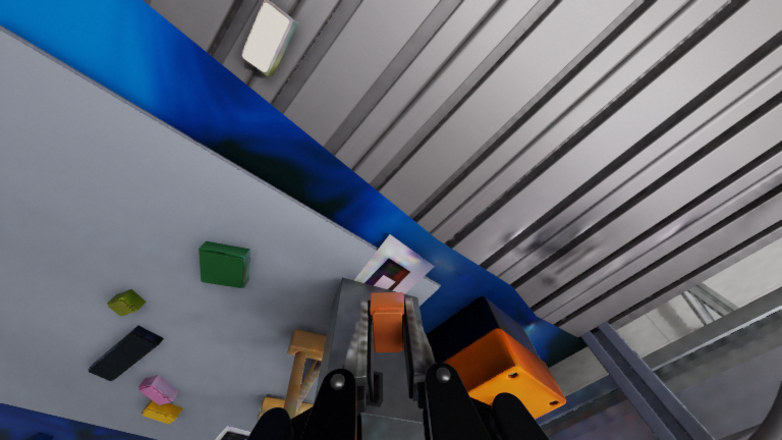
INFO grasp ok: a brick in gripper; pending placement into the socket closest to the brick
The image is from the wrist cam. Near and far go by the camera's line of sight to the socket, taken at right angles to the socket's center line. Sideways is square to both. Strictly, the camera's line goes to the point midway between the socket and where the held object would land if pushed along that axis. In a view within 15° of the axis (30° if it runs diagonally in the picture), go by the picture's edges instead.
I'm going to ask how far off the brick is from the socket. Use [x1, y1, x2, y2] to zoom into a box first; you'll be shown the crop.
[310, 260, 460, 410]
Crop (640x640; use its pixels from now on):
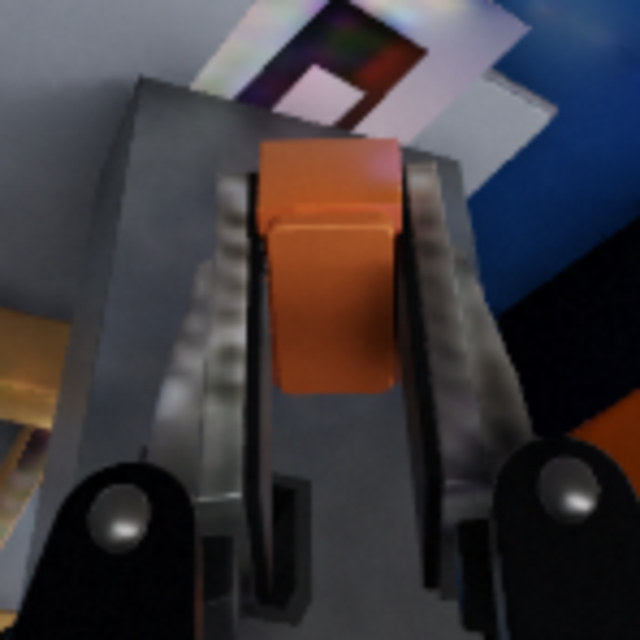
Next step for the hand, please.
Swing the brick's back end 19 degrees right and 13 degrees to the far side, pivoting on its leading end. Shift the brick 2.2 mm to the near side. Then slide it straight in.
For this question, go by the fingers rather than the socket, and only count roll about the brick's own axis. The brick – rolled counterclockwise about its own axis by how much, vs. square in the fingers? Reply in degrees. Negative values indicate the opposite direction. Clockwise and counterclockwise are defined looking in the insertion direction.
-2
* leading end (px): [336, 357]
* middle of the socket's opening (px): [224, 534]
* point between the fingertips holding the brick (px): [330, 243]
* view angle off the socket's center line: 35 degrees
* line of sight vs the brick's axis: 34 degrees
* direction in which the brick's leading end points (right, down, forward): [0.02, 0.85, 0.53]
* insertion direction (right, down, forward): [-0.37, 0.82, 0.44]
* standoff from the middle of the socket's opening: 36.9 mm
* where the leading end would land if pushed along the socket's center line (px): [238, 525]
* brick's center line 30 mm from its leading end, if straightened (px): [433, 190]
